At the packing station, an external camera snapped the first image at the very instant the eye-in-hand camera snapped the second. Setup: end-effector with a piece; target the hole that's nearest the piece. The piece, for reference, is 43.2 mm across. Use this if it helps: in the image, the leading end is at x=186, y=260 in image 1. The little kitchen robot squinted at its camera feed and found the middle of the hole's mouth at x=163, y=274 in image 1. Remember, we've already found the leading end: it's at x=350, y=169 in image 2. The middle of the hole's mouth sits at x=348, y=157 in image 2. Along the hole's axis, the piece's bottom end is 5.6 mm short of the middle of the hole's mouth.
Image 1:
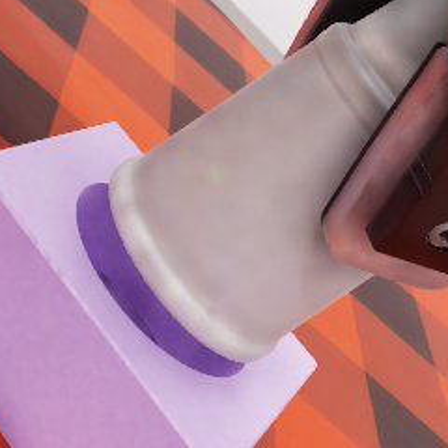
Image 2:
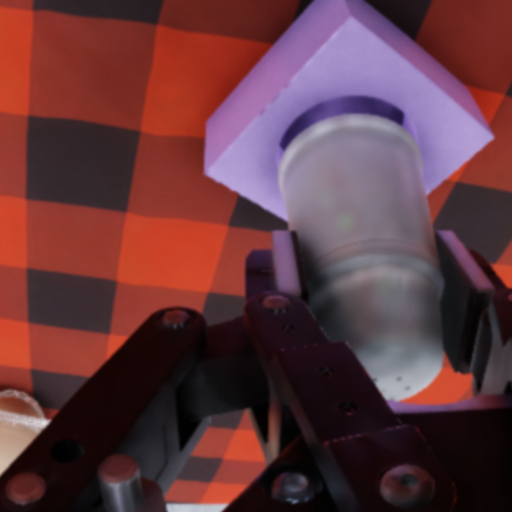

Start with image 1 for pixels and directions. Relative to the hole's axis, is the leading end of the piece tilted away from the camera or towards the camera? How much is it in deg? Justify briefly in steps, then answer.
If it were straight, the piece would be seen about 66° from end-on
It's seen about 68° from end-on
Its tail end leans 68 - 66 = 2° away from the camera, so its leading end points towards the camera
=> 2° towards
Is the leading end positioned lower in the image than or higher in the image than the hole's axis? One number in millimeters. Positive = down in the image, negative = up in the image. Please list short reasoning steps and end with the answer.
Leading end at x=186, y=260, hole at x=163, y=274
Gap along the axis ≈ 5.6 mm
Pushed straight in, it lands at x=165, y=277
Its miss has a component of 3.1 px down in the image
Scale that way ≈ 5.44 px/mm
Offset = 3.1 / 5.44 = 0.6 mm
=> +0.6
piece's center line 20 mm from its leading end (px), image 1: x=272, y=201
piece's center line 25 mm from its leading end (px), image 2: x=361, y=232
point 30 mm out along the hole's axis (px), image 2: x=364, y=224
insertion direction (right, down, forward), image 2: [0.01, -0.71, 0.70]
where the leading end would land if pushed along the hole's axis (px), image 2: x=347, y=158
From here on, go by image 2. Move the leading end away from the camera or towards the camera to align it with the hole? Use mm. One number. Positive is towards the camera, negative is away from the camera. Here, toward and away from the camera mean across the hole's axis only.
+0.3
